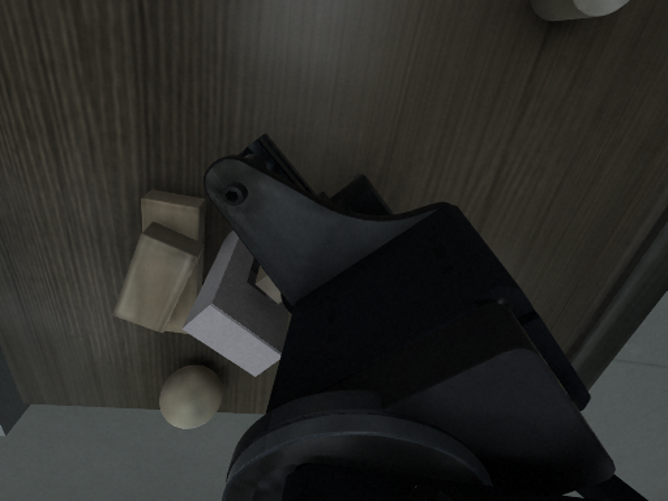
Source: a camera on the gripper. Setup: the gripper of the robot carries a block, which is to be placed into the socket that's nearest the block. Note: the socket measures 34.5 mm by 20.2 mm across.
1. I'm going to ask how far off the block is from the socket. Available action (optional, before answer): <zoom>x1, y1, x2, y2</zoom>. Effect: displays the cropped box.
<zoom>170, 210, 330, 370</zoom>
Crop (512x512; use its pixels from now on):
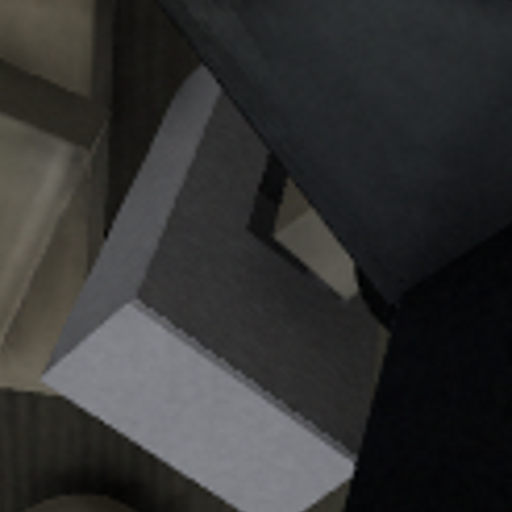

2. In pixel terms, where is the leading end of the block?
(321, 209)

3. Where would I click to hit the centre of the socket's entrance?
(312, 206)

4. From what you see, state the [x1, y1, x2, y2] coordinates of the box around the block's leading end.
[270, 125, 364, 303]

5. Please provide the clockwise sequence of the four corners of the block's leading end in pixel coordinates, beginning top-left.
(300, 125), (364, 185), (345, 303), (270, 238)

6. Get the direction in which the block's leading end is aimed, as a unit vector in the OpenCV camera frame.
[-0.79, 0.54, 0.31]

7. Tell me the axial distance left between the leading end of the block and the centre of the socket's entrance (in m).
0.0089 m

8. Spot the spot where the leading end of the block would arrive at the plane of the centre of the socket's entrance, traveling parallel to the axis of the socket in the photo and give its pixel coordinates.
(281, 243)

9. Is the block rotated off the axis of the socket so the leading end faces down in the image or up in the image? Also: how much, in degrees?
up, 4°

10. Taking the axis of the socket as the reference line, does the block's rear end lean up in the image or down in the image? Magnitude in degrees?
down, 4°

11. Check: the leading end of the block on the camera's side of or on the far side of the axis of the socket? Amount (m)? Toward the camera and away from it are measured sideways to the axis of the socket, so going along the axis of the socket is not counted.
camera's side, 0.0147 m

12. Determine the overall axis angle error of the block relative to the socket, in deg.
4°
